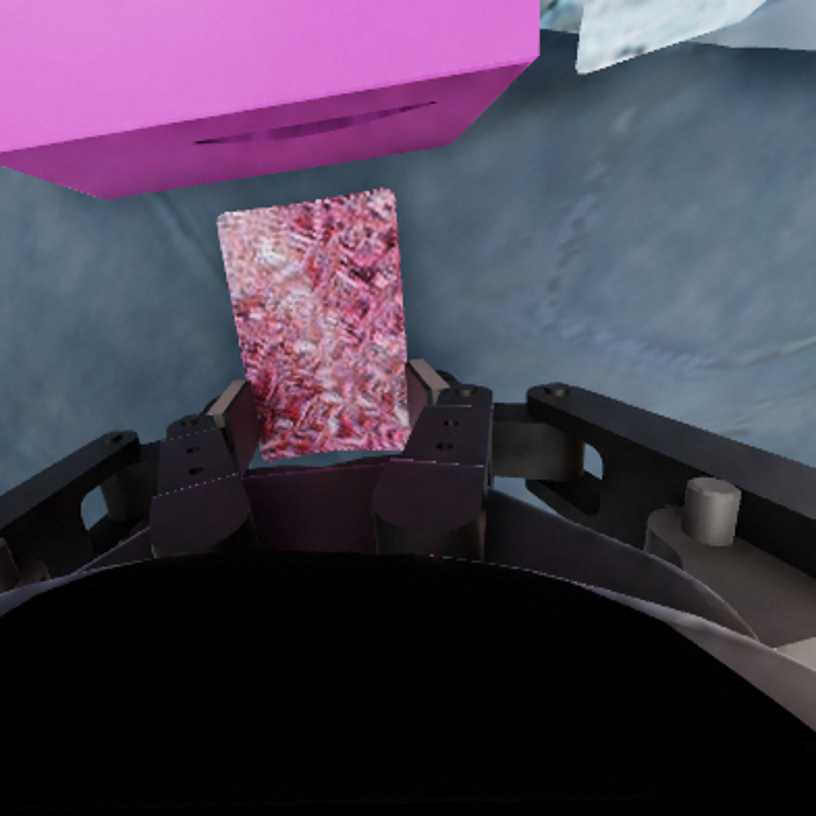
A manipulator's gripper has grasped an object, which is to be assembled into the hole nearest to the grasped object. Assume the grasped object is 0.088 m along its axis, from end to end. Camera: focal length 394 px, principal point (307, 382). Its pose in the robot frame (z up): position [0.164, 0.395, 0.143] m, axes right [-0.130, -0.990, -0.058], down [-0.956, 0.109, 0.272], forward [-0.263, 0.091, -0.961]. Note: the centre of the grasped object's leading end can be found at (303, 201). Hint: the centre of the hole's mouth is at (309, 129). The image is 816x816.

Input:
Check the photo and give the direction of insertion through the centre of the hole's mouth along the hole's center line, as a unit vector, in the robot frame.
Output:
[1.00, 0.00, 0.00]
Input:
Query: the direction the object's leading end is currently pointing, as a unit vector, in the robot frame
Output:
[1.00, 0.01, 0.02]
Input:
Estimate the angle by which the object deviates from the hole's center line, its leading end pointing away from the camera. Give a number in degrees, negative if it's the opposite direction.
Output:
-1
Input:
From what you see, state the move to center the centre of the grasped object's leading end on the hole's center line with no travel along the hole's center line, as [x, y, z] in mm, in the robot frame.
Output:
[0.0, -5.0, 27.5]
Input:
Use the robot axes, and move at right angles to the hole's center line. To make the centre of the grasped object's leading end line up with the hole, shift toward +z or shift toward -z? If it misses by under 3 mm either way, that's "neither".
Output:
+z
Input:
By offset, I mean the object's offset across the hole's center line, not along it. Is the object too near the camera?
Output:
No
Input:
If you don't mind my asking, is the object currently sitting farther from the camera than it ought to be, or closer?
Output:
farther
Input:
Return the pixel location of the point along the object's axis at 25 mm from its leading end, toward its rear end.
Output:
(313, 282)
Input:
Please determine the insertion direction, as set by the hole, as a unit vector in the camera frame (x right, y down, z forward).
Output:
[-0.13, -0.96, -0.26]
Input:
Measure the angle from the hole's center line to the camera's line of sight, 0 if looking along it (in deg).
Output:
73°
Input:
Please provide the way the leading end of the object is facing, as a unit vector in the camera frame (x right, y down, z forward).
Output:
[-0.14, -0.95, -0.28]
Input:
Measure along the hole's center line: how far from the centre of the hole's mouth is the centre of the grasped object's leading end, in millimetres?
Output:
10.9 mm
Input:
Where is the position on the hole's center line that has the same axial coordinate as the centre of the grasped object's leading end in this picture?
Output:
(315, 179)
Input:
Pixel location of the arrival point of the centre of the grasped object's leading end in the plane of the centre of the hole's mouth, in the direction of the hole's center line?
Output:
(298, 162)
